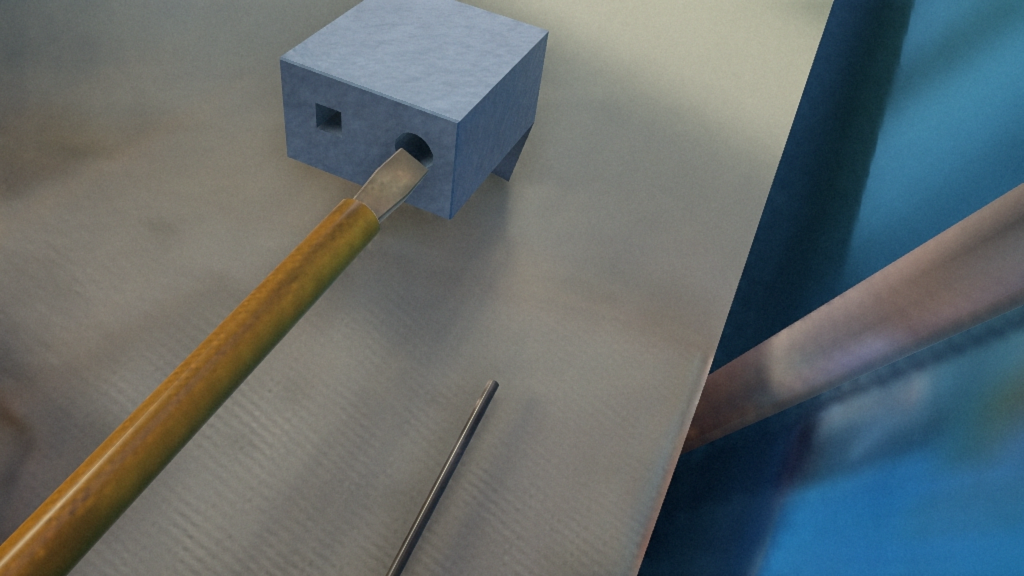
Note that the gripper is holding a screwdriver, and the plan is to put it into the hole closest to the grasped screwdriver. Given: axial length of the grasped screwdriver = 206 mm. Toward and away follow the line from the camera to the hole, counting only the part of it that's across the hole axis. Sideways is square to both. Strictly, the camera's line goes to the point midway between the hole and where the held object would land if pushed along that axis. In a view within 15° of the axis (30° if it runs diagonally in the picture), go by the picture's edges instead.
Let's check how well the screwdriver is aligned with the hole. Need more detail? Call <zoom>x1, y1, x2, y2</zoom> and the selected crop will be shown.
<zoom>340, 110, 490, 260</zoom>
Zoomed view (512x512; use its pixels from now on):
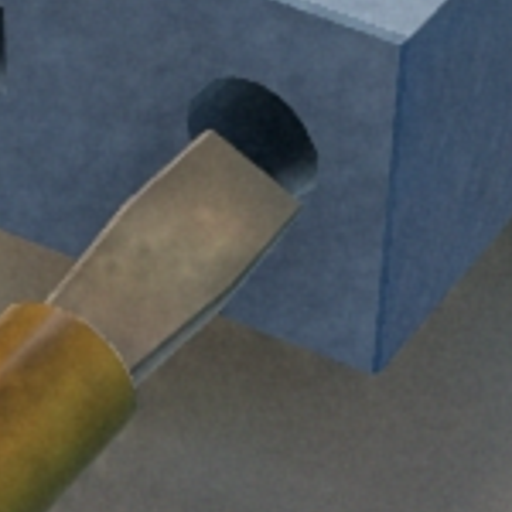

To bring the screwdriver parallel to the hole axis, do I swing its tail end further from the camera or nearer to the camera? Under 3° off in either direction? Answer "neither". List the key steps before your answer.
Leading end at [254, 169]
10 mm back along its center line: [140, 298]
If it were straight, that would be at [147, 276]
The difference has a component of 22.9 px further from the camera
At about 14.75 px/mm, that's 22.9 / 14.75 = 1.6 mm
Its tail end leans asin(1.6 / 10) = 9° that way, so its leading end points nearer to the camera
Answer: Nearer

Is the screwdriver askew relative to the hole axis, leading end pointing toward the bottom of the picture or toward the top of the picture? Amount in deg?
Up, 3°

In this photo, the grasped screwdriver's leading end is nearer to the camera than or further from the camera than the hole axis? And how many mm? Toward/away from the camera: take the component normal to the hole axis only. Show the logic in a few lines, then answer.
Leading end at [254, 169], hole at [253, 144]
Gap along the axis ≈ 4.9 mm
Pushed straight in, it lands at [303, 120]
Its miss has a component of 52.2 px nearer to the camera
Scale that way ≈ 14.63 px/mm
Offset = 52.2 / 14.63 = 3.6 mm
Answer: Nearer, 3.6 mm

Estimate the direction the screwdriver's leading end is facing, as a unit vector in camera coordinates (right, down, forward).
[0.46, -0.68, 0.56]

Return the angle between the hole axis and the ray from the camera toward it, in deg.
44°
